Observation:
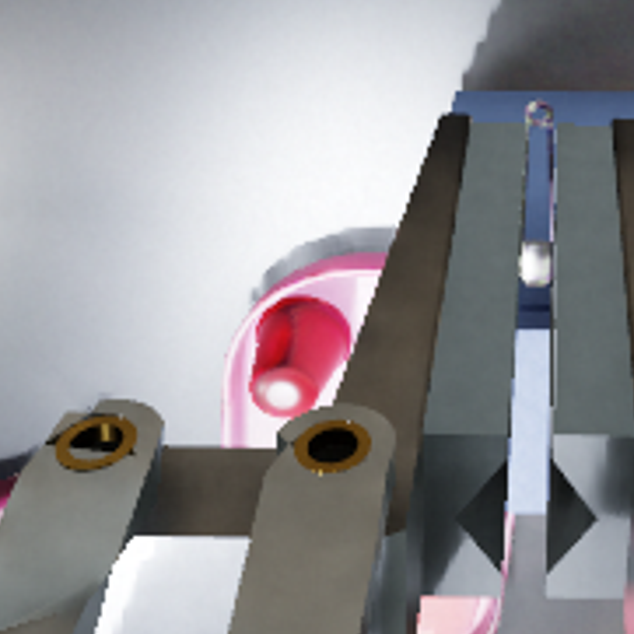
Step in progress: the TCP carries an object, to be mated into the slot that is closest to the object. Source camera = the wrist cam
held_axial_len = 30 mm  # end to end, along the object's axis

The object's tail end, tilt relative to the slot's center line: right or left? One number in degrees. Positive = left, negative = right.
0

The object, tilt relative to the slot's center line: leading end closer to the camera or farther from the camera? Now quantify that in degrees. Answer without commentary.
closer, 2 deg

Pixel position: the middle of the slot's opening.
[538, 308]

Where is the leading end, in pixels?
[536, 286]

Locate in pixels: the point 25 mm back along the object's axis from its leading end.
[538, 131]

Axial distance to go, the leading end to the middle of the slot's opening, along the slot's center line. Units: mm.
2.5 mm

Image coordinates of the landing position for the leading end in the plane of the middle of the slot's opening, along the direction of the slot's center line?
[536, 301]
